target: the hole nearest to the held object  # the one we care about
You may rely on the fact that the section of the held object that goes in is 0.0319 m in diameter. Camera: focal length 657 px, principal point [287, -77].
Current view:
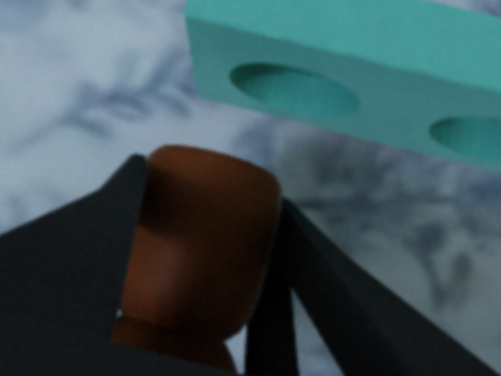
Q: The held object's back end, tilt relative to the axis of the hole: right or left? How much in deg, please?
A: 0.0°

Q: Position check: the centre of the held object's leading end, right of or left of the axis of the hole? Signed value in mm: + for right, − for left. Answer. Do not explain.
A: -13.0

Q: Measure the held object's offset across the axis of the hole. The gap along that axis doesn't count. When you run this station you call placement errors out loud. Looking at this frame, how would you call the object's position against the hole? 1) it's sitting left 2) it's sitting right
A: 1
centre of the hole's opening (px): [294, 91]
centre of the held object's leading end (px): [217, 166]
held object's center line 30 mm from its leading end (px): [176, 317]
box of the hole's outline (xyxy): [229, 63, 361, 117]
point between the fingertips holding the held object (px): [202, 199]
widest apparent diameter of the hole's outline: 136 px
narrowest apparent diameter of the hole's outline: 44 px
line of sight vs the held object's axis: 78.9°
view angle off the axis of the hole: 71.7°
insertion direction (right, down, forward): [0.22, -0.82, 0.53]
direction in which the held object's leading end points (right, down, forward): [0.22, -0.82, 0.53]
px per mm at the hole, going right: 4.1
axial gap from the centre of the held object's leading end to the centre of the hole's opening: 21.2 mm
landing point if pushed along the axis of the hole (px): [242, 77]
